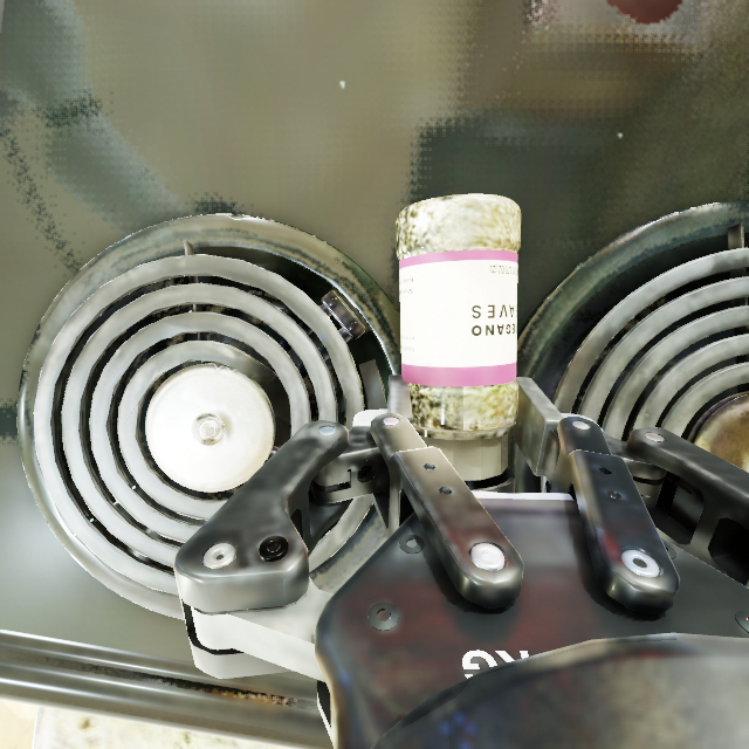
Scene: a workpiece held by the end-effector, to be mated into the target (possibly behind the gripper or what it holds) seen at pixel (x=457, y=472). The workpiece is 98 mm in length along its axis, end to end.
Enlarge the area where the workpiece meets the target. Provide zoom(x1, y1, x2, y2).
zoom(290, 190, 680, 580)
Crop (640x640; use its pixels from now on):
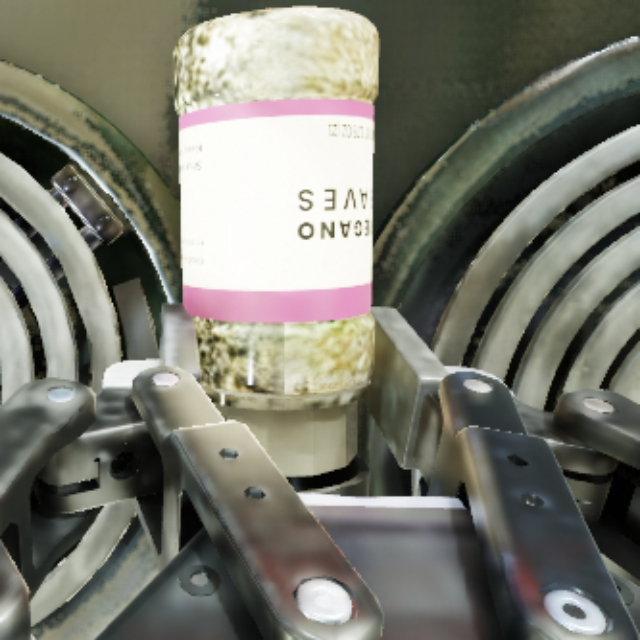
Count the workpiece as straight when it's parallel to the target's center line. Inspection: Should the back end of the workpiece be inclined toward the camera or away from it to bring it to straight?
The back end should be inclined 3° away from the camera.
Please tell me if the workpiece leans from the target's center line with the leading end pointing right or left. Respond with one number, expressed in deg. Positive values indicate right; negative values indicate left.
-1
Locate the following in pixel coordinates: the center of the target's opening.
(275, 463)
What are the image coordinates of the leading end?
(275, 448)
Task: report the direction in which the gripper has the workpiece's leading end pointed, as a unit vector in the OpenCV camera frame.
[0.03, 0.99, 0.13]
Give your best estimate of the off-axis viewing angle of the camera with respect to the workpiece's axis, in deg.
71
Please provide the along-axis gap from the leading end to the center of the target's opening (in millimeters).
4.0
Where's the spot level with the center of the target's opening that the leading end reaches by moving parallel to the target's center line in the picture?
(276, 463)
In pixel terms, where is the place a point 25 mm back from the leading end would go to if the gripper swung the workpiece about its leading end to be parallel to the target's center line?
(273, 347)
